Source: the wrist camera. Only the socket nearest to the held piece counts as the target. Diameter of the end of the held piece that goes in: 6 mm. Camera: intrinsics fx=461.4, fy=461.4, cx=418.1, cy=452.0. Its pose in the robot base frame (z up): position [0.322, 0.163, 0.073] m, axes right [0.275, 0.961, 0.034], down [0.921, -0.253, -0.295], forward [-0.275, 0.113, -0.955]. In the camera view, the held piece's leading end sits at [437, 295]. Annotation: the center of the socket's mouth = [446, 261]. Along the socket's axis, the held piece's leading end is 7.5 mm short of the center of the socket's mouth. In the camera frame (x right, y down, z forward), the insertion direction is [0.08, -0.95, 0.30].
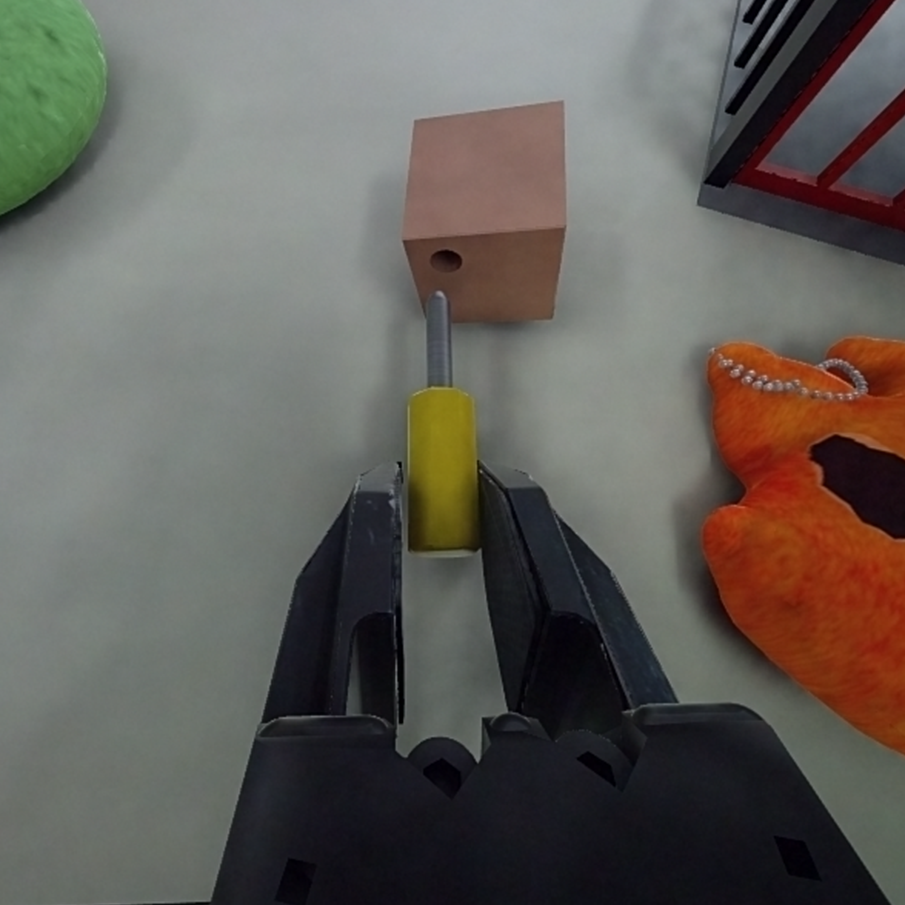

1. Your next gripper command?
Tilt the held piece's rear end 5° left, pivoting on its leading end. Move the held piece 1.3 mm right and 3.0 mm towards the camera. Then push it straight in.

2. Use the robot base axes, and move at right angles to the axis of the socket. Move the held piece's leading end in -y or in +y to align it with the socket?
+y

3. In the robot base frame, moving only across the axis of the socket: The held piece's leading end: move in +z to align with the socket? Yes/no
yes

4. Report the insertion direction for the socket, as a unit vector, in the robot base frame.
[-0.94, 0.35, 0.00]

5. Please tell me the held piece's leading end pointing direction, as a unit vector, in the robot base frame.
[-0.96, 0.27, -0.03]

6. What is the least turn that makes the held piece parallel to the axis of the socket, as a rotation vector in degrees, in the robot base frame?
[1, 2, -5]
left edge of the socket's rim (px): [429, 260]
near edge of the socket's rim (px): [447, 249]
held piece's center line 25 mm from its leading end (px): [440, 387]
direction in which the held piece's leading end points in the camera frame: [0.00, -0.95, 0.32]
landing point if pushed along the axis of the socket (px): [439, 269]
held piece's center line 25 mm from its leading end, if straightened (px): [430, 388]
